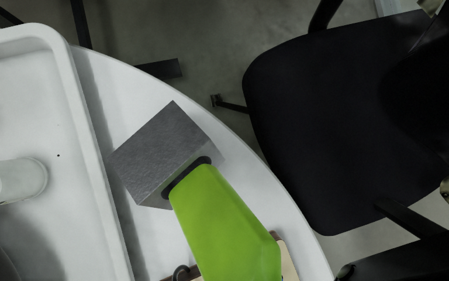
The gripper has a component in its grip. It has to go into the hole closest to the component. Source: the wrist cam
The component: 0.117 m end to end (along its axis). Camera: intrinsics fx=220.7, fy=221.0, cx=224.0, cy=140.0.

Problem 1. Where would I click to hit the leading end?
x=195, y=186

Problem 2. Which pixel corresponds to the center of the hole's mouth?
x=187, y=178

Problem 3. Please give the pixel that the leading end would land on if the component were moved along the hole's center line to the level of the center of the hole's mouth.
x=188, y=178

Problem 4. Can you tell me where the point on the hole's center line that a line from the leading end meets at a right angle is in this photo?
x=194, y=186

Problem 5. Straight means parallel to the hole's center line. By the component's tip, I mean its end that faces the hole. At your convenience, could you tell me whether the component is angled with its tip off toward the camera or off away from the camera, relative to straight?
Away

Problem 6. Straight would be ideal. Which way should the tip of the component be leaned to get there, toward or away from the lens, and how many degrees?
Toward the lens, 26.1°

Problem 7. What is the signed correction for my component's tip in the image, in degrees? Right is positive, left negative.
-5.4°

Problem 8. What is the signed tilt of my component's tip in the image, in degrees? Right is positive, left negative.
5.4°
